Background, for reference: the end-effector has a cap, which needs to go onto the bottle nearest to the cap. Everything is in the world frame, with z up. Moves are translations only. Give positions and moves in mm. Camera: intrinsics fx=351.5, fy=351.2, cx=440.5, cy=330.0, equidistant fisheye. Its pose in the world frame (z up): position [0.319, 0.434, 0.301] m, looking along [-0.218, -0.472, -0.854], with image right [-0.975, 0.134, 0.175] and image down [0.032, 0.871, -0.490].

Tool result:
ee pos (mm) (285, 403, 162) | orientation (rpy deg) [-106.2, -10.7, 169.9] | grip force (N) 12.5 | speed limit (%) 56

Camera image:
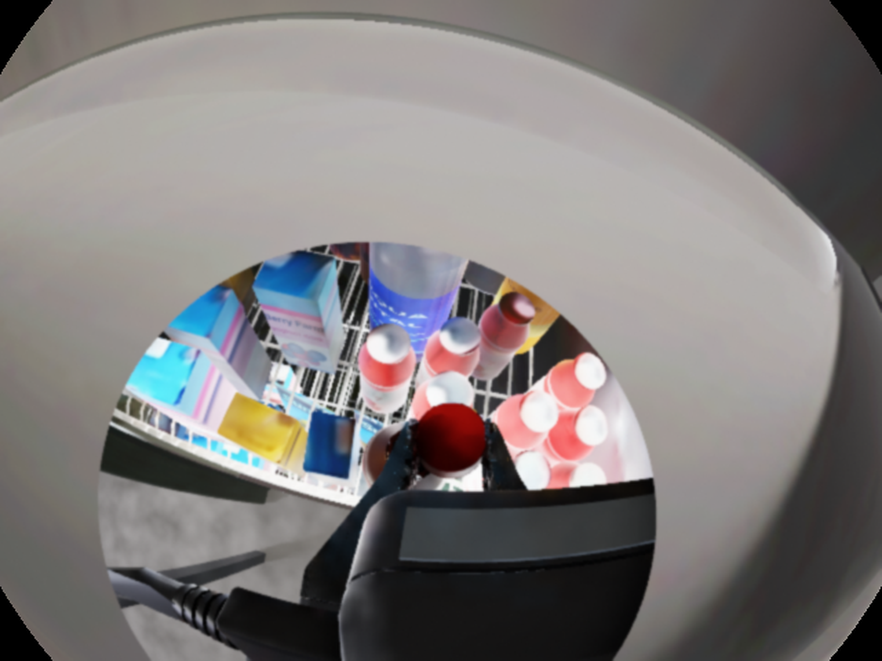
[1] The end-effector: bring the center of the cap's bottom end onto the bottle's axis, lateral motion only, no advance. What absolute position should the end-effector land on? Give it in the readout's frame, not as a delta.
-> (300, 402, 162)
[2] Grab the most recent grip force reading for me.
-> 12.5 N
